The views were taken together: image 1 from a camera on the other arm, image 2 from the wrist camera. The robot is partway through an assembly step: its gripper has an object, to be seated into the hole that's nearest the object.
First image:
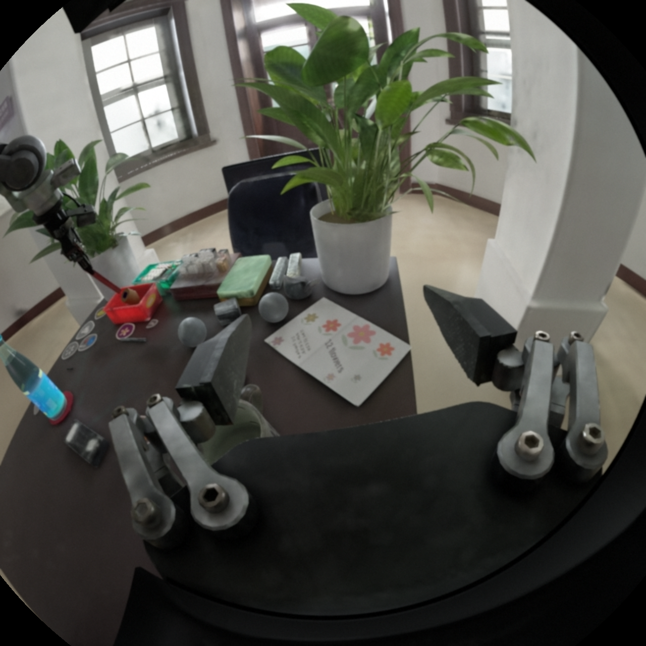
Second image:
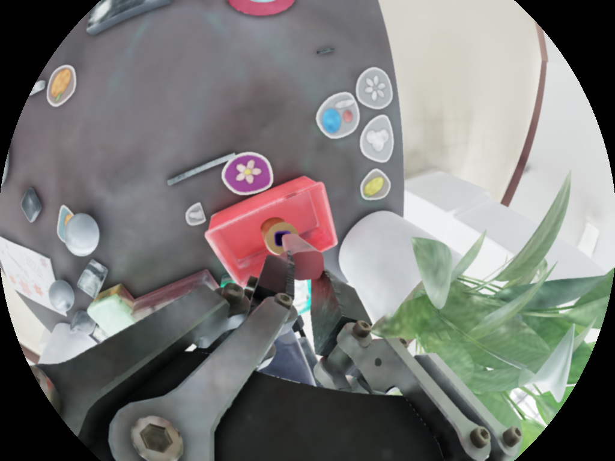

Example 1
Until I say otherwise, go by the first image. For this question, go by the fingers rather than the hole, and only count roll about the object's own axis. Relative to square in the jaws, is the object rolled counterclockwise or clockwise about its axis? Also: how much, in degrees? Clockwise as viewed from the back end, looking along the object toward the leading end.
Counterclockwise, 28°
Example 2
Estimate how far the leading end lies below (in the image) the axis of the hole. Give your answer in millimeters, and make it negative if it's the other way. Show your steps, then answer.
Leading end at (119, 291), hole at (125, 295)
Gap along the axis ≈ 19.9 mm
Pushed straight in, it lands at (124, 293)
Its miss has a component of 1.6 px up in the image
Scale that way ≈ 0.39 px/mm
Offset = 1.6 / 0.39 = 4.1 mm
Answer: -4.1
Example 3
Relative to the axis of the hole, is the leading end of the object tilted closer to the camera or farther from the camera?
Farther
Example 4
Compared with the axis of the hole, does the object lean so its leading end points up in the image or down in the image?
Down
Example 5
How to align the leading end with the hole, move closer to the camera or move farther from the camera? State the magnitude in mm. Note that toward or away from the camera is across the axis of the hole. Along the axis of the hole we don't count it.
Closer, 3.8 mm
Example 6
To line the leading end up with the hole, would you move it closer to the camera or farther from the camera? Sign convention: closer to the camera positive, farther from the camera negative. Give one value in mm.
+3.8
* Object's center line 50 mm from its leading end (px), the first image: (106, 282)
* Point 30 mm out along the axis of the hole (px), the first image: (116, 291)
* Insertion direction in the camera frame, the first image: [0.26, 0.22, 0.94]
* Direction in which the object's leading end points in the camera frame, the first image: [0.09, 0.33, 0.94]
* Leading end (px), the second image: (289, 240)
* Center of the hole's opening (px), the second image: (283, 238)
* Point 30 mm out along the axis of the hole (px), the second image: (287, 236)
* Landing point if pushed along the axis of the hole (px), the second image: (286, 241)
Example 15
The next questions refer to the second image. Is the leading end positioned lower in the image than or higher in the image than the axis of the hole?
Lower
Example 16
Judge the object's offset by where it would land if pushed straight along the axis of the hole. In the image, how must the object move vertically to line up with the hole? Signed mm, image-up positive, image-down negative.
+3.7 mm
